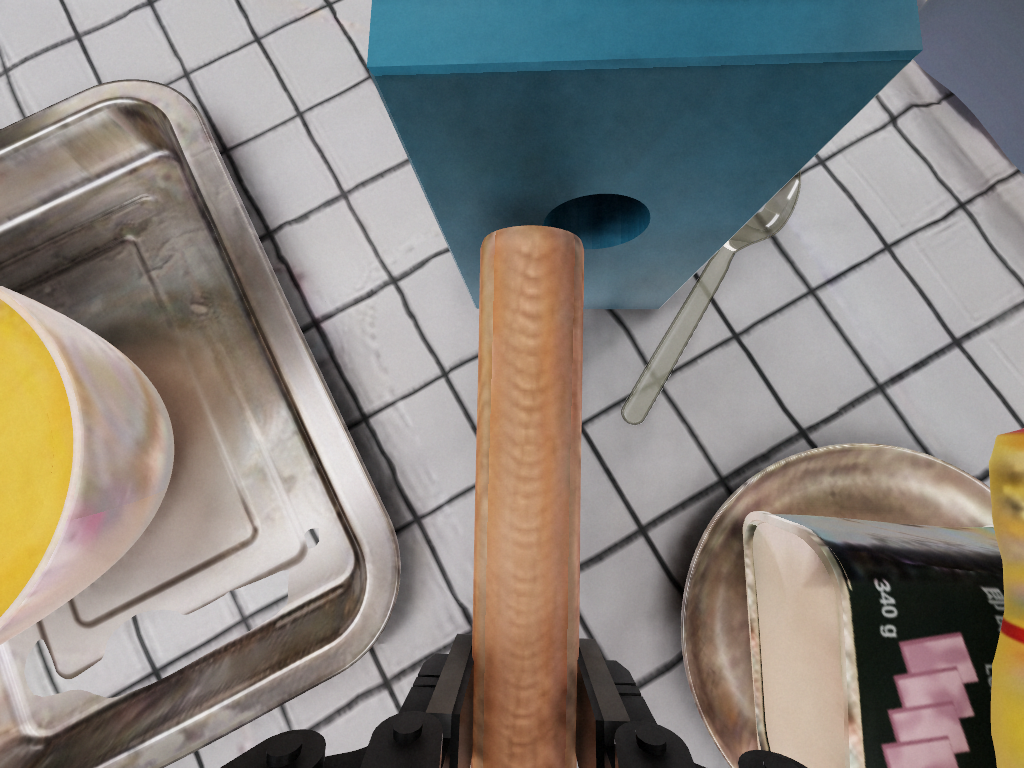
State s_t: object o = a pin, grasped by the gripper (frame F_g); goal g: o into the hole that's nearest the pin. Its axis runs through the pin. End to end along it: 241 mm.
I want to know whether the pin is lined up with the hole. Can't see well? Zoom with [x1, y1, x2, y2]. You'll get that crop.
[200, 110, 810, 720]
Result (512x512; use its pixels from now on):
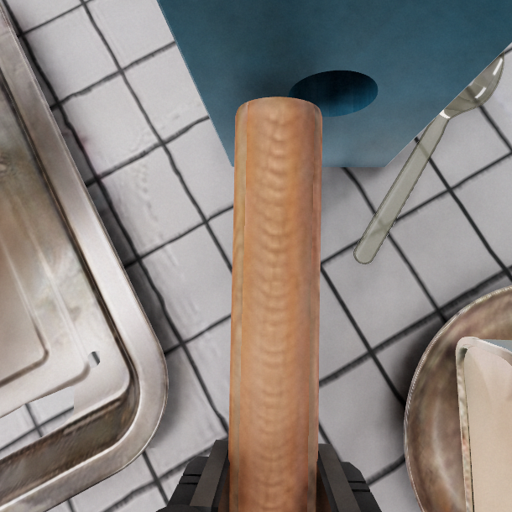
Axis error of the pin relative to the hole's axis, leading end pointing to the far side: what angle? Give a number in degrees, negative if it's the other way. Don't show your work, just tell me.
-8
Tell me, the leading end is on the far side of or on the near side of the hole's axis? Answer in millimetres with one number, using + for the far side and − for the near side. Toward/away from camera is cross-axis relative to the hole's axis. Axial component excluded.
-3.6
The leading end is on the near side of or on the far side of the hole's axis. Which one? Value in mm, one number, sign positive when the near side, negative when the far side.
+3.6
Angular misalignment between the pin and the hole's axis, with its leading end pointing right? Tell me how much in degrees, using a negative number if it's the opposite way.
+1
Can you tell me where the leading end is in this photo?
[278, 110]
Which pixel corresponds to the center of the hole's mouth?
[332, 96]
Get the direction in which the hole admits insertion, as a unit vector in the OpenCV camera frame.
[0.02, -0.99, 0.13]
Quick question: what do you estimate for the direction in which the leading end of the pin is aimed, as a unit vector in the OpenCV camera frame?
[0.02, -1.00, -0.01]
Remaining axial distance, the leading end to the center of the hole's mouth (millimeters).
5.7 mm
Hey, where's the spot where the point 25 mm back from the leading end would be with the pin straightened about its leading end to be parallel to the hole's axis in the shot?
[277, 193]
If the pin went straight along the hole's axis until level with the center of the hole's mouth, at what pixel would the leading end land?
[278, 93]
